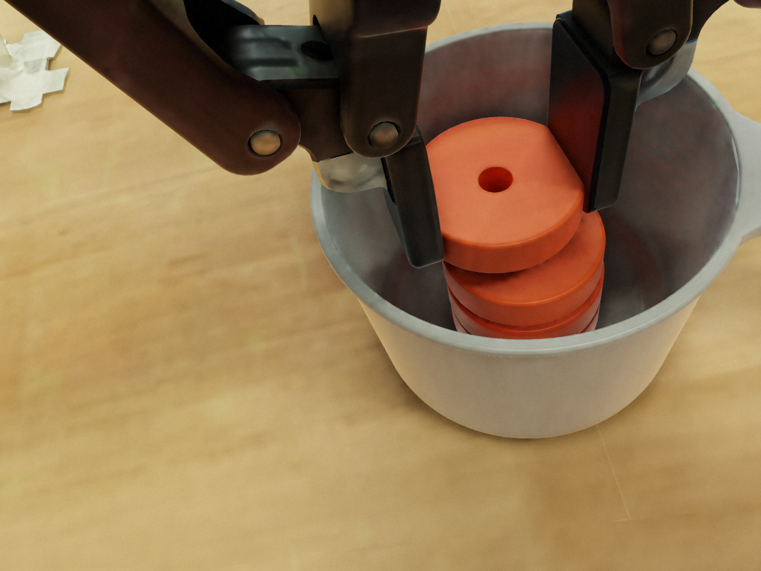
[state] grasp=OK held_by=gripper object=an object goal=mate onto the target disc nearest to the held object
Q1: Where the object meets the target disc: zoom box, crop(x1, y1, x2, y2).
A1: crop(310, 0, 700, 390)
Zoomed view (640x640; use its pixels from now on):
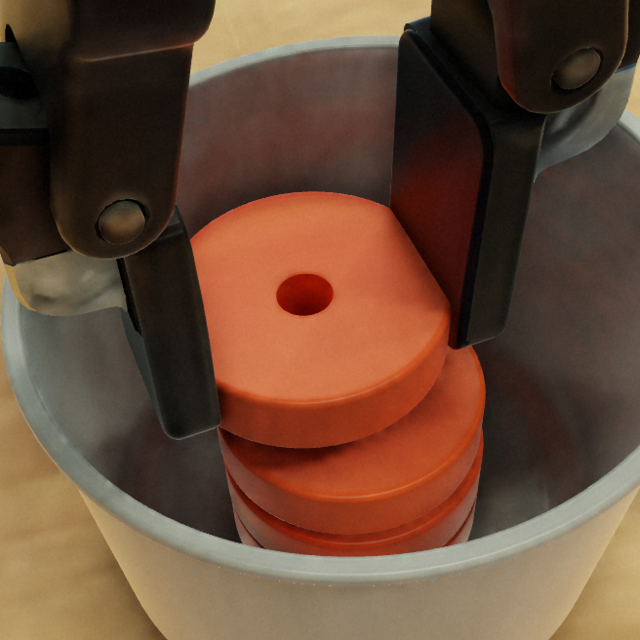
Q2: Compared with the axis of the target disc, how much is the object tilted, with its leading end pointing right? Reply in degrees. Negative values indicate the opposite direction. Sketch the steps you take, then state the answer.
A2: Leading end at (305, 339)
10 mm back along its center line: (303, 290)
If it were straight, that would be at (302, 291)
The difference has a component of 1.2 px right
At about 7.8 px/mm, that's 1.2 / 7.8 = 0.2 mm
Its rear end leans asin(0.2 / 10) = 1° that way, so its leading end points left
Answer: -1
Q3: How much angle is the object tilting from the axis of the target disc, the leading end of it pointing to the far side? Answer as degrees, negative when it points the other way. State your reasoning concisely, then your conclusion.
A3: If it were straight, the object would be seen about 39° from end-on
It's seen about 40° from end-on
Its rear end leans 40 - 39 = 1° to the far side, so its leading end points to the near side
Answer: -1
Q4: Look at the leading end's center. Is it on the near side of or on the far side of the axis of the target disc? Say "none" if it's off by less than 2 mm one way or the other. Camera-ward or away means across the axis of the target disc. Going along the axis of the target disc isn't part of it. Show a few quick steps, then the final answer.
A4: Leading end at (305, 339), target disc at (346, 385)
Gap along the axis ≈ 7.5 mm
Pushed straight on, it lands at (307, 373)
Its miss has a component of 14.1 px to the far side
Scale that way ≈ 5.68 px/mm
Offset = 14.1 / 5.68 = 2.5 mm
Answer: Far side
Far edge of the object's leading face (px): (302, 240)
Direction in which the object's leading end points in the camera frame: [0.15, 0.56, 0.81]
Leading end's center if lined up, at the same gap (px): (345, 352)
